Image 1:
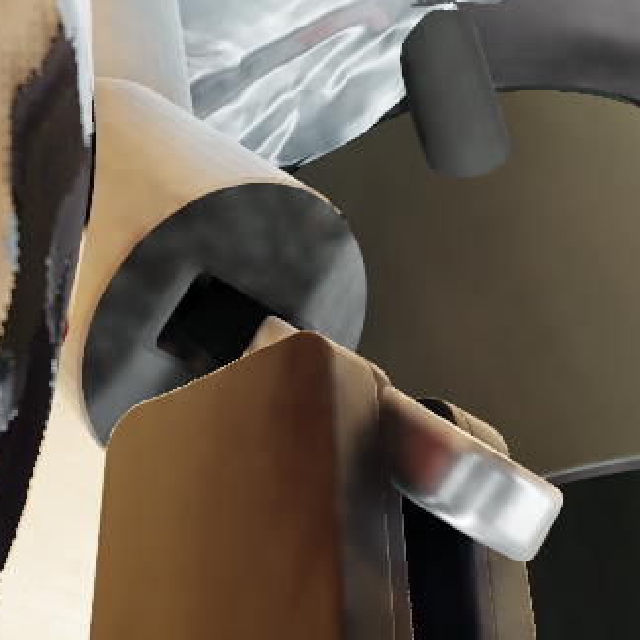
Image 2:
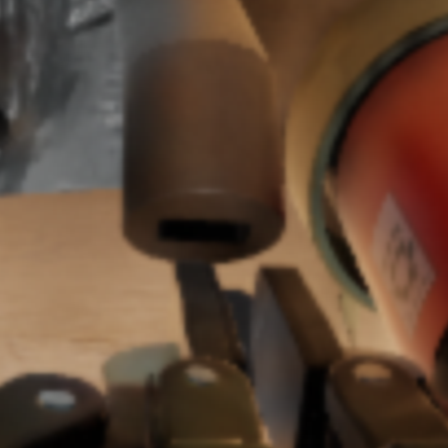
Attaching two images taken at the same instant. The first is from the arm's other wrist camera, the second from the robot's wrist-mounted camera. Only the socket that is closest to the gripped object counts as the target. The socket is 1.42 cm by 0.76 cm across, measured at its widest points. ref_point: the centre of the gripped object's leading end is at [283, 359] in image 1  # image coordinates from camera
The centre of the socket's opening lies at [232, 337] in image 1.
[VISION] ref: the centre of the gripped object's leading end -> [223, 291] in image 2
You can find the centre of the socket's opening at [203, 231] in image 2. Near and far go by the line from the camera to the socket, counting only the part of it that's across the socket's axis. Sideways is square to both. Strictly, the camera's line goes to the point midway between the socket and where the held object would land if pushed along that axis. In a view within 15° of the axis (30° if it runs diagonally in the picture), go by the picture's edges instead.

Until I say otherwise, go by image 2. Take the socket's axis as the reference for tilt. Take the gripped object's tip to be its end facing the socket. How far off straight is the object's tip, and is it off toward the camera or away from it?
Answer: 5.0°, toward the camera

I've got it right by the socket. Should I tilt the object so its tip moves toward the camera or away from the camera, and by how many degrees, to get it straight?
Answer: Tip away from the camera, 5.0°

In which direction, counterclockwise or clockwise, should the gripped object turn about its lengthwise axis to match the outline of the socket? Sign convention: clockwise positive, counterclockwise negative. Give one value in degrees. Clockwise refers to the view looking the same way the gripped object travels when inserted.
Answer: -0.5

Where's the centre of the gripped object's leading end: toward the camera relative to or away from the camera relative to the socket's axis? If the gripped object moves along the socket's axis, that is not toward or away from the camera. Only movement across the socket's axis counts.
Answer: Away

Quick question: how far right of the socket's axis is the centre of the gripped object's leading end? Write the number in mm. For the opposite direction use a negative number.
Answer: 3.3
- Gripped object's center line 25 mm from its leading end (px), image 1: [514, 512]
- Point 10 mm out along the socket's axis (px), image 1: [296, 392]
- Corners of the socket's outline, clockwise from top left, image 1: [200, 268], [308, 329], [262, 401], [151, 345]
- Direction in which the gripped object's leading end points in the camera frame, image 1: [-0.50, -0.19, 0.85]
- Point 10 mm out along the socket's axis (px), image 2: [204, 283]
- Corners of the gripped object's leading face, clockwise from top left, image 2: [198, 286], [254, 287], [248, 296], [193, 295]
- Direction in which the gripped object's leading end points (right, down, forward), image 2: [0.02, -0.94, 0.34]
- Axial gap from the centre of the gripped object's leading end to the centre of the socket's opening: 10.5 mm
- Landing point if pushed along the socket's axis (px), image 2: [222, 237]
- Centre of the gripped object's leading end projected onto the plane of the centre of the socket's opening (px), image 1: [216, 302]
